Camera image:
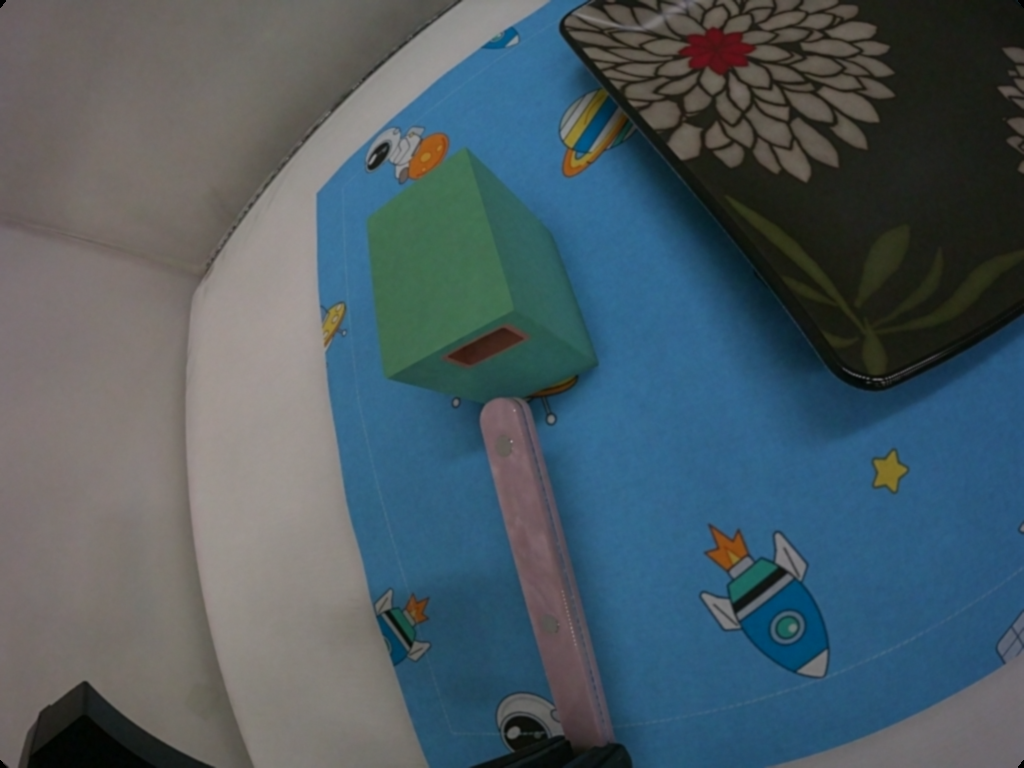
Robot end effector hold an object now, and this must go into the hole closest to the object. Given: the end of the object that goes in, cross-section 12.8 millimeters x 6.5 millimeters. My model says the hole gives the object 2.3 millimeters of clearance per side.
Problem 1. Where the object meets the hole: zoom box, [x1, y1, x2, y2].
[370, 310, 620, 560]
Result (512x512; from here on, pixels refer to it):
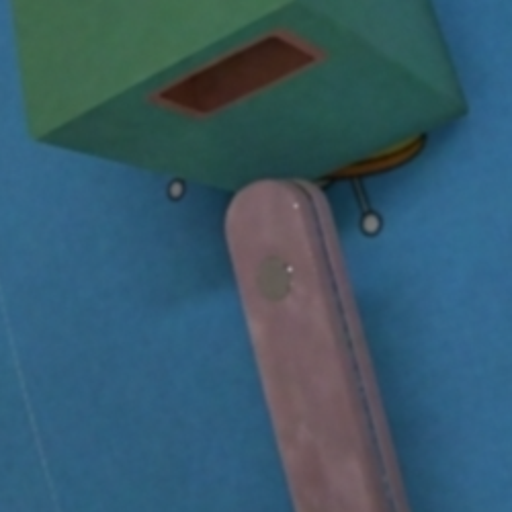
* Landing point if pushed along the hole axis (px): (244, 93)
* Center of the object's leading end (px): (267, 182)
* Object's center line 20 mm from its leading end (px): (307, 341)
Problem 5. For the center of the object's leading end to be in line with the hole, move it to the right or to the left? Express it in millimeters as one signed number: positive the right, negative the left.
-0.4
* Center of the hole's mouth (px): (237, 77)
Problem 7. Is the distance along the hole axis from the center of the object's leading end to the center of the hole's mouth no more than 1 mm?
No
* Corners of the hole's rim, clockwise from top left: (154, 95), (272, 34), (318, 59), (206, 114)
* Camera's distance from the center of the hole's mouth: 11.0 cm
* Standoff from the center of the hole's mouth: 12.3 mm
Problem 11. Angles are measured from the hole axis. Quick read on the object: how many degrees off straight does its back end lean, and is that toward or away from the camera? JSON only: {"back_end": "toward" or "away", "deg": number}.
{"back_end": "away", "deg": 6.0}
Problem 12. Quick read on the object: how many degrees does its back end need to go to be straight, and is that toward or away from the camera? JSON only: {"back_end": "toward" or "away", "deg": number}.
{"back_end": "toward", "deg": 6.0}
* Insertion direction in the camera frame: [-0.24, -0.91, 0.33]
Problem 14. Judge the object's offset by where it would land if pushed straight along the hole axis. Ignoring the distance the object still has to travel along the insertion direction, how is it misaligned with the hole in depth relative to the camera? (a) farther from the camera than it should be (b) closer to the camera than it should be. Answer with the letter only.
a
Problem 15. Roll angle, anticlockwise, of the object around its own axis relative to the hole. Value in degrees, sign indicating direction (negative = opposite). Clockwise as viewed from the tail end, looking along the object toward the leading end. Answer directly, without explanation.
13.1
